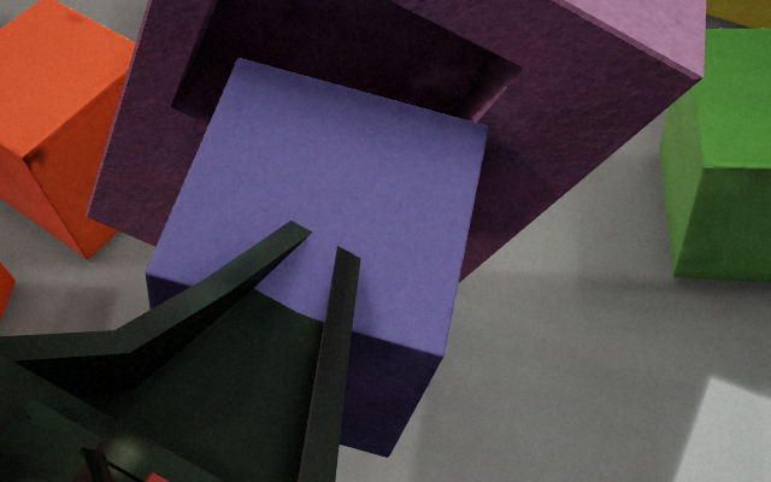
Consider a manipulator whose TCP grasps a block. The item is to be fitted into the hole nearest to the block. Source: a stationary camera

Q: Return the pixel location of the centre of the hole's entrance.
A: (332, 90)
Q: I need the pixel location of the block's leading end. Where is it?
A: (346, 168)
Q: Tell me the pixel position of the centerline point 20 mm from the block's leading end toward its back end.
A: (326, 230)
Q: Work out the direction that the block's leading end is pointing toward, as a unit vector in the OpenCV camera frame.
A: [0.22, -0.80, 0.56]
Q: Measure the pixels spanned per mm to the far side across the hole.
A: 2.9
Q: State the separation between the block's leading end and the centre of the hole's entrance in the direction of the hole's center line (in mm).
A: 1
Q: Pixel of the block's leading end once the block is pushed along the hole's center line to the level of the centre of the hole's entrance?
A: (347, 164)
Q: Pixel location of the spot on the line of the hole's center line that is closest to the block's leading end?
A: (331, 93)
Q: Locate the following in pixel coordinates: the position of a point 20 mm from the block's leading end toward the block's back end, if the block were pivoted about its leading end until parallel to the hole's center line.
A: (326, 231)
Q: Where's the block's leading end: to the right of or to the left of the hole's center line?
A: Right
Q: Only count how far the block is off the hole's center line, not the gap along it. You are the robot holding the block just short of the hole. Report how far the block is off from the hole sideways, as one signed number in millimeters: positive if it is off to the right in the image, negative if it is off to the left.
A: +9 mm
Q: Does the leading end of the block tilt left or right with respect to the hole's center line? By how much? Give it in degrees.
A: 0.4° left
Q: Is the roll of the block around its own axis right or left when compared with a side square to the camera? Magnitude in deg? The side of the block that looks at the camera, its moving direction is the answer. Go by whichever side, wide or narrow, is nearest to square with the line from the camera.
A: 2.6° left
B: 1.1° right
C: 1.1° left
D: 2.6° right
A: A
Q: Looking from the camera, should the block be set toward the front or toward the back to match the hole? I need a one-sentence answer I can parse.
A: It should be set toward the front.
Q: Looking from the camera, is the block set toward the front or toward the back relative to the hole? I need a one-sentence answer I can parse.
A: It is set toward the back.
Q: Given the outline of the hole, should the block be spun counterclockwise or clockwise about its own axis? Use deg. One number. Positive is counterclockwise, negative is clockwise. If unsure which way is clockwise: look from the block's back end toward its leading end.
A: -14.3
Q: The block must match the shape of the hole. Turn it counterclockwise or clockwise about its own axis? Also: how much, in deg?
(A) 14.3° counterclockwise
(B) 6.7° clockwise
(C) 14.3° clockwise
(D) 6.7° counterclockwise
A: C
